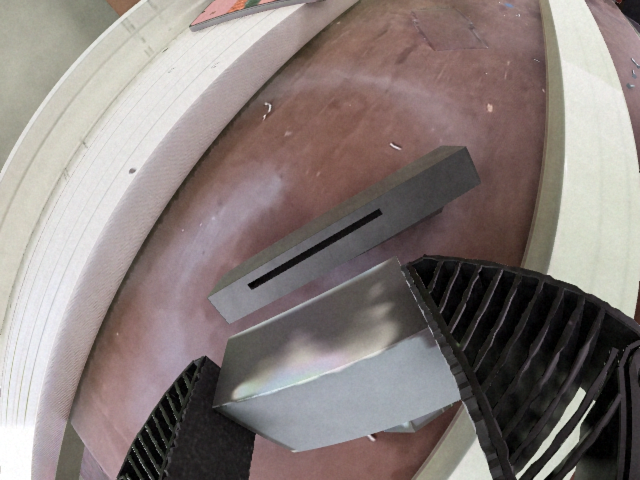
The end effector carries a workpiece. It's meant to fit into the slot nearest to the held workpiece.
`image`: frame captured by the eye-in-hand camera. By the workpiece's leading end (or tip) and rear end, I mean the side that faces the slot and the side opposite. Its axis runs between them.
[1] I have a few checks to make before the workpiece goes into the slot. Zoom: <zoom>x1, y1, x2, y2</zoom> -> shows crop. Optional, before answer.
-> <zoom>200, 190, 470, 460</zoom>
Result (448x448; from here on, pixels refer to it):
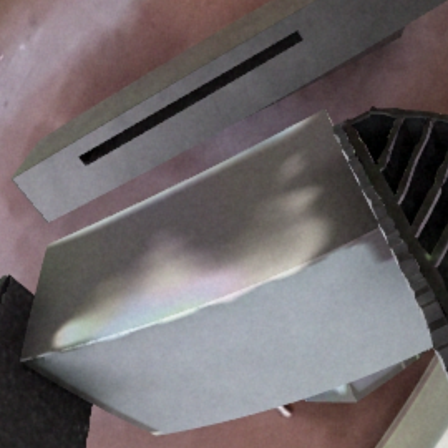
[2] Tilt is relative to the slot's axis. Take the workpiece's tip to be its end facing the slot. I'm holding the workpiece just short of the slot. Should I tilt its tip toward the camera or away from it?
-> Away from the camera.
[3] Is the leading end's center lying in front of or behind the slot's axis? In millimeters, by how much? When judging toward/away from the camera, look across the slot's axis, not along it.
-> Behind, 5.2 mm
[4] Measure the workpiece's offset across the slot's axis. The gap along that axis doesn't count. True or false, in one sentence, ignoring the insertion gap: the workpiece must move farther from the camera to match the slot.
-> False, it must not move farther from the camera.
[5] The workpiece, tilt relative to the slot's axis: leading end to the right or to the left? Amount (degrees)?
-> Left, 3°
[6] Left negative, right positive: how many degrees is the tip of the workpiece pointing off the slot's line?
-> -3°
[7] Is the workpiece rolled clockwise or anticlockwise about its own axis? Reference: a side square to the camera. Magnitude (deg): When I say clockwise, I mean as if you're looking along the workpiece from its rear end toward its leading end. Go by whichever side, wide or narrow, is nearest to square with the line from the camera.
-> Anticlockwise, 36°
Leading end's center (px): [172, 190]
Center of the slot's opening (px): [184, 102]
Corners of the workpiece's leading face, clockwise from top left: [47, 243], [324, 107], [329, 116], [54, 249]
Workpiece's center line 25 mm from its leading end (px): [168, 314]
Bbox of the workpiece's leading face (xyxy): [47, 107, 329, 249]
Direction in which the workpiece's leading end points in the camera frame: [-0.02, -0.46, 0.89]
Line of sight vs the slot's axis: 21°
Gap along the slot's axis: 27.6 mm
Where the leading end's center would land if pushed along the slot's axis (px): [181, 124]
